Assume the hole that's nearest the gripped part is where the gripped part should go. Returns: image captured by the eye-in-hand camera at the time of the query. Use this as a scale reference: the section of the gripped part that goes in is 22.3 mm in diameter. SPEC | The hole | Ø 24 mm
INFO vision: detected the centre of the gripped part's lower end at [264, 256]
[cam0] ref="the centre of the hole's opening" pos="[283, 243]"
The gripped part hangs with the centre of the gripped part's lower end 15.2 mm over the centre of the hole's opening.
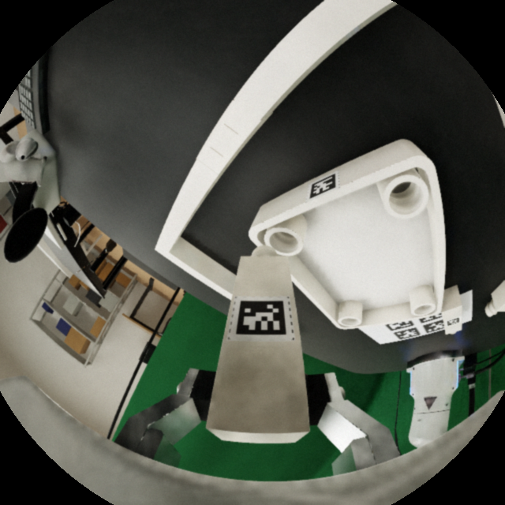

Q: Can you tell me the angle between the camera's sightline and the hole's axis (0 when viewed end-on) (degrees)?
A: 48

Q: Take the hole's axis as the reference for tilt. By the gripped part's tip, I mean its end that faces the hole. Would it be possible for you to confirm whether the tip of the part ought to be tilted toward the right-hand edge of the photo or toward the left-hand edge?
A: It ought to be tilted toward the right-hand edge.

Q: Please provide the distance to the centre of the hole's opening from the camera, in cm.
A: 16.2 cm

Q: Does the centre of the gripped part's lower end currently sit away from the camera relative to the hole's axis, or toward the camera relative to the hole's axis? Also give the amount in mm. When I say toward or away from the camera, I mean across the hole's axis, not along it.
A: 5 mm away

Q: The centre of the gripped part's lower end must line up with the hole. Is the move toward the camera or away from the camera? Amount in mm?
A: 5 mm toward

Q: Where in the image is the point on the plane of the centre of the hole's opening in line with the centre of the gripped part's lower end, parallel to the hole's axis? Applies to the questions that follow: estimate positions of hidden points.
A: [269, 242]

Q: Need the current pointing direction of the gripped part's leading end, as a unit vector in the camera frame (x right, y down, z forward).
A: [0.06, -0.48, 0.87]

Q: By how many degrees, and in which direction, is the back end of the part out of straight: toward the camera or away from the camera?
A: 24°, toward the camera

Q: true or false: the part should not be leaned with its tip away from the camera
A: true
